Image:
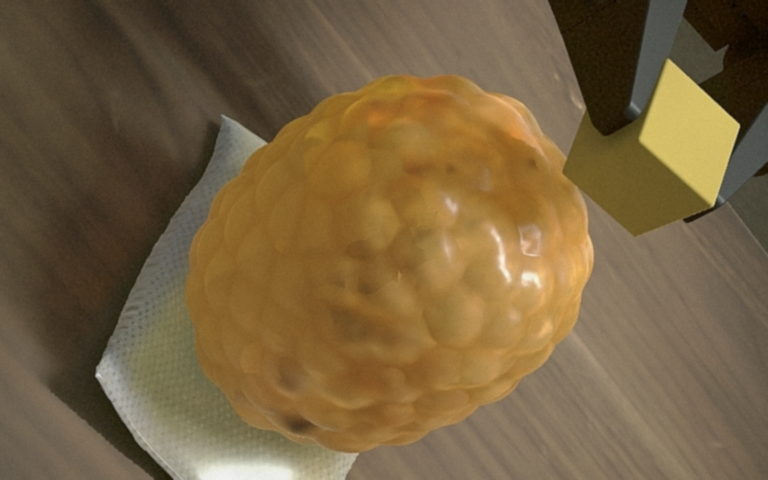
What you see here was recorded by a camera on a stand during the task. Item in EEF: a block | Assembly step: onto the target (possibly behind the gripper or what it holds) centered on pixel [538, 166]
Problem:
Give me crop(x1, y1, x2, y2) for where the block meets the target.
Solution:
crop(480, 80, 730, 330)
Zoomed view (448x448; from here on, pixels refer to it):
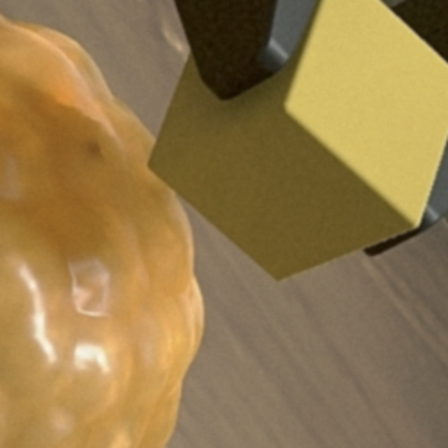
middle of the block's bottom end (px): (238,153)
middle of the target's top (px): (104,154)
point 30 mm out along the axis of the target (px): (275,61)
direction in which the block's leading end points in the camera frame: [-0.62, 0.27, 0.74]
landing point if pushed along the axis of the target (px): (129,210)
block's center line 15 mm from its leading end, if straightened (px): (326,106)

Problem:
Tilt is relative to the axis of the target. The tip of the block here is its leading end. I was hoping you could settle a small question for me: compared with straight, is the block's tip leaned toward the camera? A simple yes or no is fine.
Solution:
No

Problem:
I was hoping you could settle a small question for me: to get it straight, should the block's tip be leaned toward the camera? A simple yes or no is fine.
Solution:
Yes

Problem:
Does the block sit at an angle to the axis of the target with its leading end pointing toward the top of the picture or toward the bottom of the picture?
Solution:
up

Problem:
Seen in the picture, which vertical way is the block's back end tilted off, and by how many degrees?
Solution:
Down, 3°

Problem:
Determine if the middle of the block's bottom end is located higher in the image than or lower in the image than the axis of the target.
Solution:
lower

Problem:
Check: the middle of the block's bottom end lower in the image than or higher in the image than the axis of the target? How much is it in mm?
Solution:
7.9 mm lower

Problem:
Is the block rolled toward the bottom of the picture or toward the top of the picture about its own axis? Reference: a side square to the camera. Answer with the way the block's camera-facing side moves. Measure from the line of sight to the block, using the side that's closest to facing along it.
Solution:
down

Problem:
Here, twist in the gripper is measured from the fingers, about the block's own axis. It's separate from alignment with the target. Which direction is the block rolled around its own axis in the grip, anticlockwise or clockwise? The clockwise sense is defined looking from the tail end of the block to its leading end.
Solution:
anticlockwise
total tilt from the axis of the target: 8 degrees
